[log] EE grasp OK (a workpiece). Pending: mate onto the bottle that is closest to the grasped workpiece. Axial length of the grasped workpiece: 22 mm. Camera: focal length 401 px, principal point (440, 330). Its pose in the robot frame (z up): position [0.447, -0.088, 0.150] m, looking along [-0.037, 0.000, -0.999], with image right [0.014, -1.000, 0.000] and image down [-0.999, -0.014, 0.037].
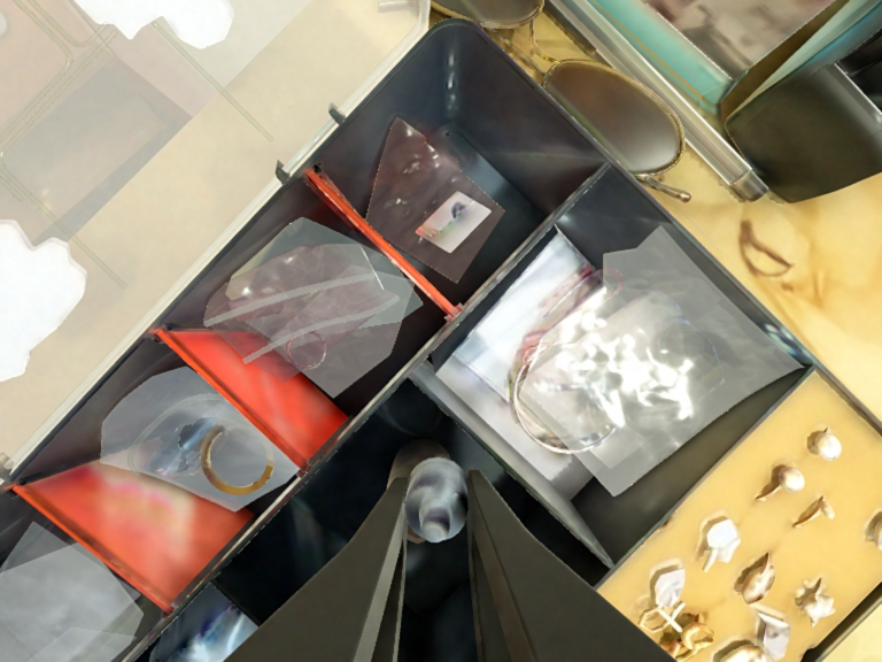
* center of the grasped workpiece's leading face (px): (438, 487)
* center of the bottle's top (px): (417, 520)
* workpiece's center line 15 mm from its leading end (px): (436, 515)
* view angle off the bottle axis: 28 deg
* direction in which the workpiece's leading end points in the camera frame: [0.02, -0.04, 1.00]
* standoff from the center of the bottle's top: 0.9 mm
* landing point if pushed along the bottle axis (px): (438, 486)
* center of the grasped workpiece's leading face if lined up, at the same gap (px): (417, 522)
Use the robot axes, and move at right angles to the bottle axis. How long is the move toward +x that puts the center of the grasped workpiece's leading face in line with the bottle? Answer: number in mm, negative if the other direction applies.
-9.6
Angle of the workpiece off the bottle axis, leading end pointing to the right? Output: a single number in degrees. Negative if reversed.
1
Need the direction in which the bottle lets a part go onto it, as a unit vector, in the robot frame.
[0.00, 0.00, -1.00]
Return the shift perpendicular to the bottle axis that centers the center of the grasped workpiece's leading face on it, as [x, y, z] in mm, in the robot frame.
[-9.6, 5.6, 0.0]
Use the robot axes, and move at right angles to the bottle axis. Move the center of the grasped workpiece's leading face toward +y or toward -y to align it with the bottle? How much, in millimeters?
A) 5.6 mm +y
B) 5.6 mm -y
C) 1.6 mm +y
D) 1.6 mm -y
A
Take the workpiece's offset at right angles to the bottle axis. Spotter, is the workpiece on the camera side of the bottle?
Yes
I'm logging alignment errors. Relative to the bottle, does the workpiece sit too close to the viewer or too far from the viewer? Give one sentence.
It sits too close to the viewer.
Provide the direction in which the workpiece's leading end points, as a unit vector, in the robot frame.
[0.00, -0.02, -1.00]
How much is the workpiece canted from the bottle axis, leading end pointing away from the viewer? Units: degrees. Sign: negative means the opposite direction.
0
